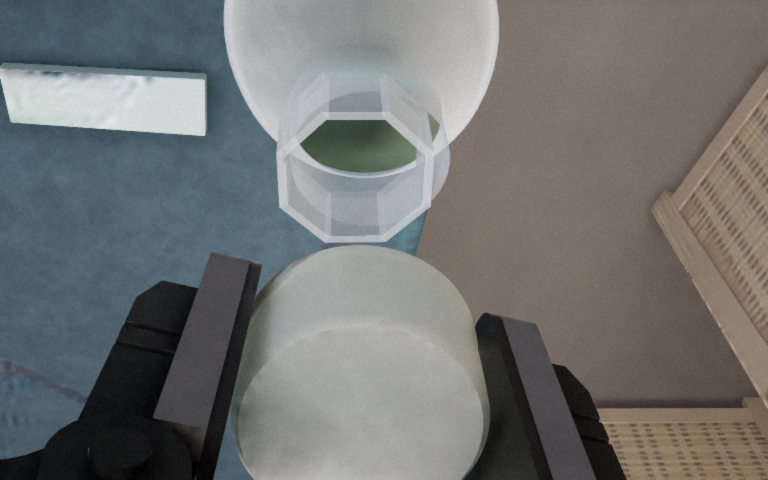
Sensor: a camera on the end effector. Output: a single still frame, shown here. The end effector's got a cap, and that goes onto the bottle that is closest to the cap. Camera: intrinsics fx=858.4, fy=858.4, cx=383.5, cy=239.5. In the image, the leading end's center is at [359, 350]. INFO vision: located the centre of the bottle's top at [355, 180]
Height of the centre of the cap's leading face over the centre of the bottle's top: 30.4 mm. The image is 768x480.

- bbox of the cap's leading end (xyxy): [241, 245, 476, 443]
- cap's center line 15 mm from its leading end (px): [360, 419]
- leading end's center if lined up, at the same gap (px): [360, 308]
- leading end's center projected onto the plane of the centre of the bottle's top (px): [354, 219]

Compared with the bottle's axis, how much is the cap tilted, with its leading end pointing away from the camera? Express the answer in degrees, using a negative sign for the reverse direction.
10.9

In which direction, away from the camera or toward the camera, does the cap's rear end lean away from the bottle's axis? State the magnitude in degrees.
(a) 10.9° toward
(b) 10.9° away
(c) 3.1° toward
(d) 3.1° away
a

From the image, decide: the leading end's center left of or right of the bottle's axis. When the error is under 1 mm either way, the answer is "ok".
ok

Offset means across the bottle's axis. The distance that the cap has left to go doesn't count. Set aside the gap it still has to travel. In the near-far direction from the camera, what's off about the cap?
It's too far from the camera.
